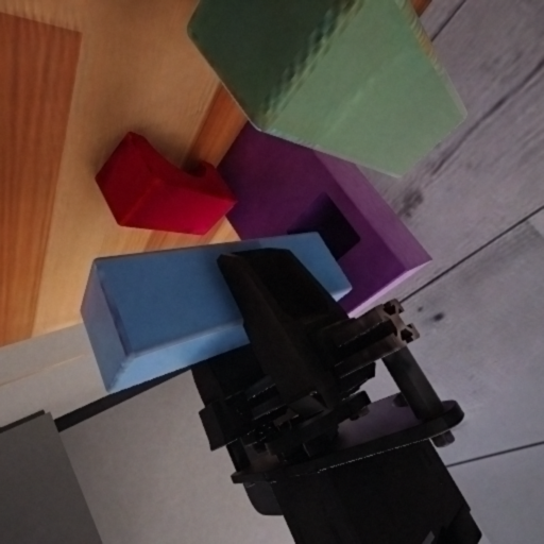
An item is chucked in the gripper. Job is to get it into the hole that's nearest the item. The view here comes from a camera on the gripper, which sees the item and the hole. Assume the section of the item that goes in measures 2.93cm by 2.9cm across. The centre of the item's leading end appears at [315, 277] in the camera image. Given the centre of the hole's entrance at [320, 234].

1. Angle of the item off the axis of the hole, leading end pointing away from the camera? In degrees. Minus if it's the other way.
-10

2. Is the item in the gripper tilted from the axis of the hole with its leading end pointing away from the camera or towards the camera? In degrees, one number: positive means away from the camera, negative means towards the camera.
-10

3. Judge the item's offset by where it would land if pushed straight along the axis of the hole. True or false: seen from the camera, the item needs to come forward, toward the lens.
False

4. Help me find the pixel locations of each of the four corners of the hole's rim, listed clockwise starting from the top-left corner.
[324, 189], [362, 239], [318, 277], [285, 230]

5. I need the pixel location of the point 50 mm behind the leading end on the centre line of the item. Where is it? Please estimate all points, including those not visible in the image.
[219, 300]

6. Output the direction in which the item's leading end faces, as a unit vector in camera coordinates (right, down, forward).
[0.74, -0.15, 0.66]

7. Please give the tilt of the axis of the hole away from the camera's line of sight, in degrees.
31 deg

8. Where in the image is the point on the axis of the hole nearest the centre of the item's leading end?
[298, 237]

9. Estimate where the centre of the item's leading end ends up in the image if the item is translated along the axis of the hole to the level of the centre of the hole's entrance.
[336, 270]
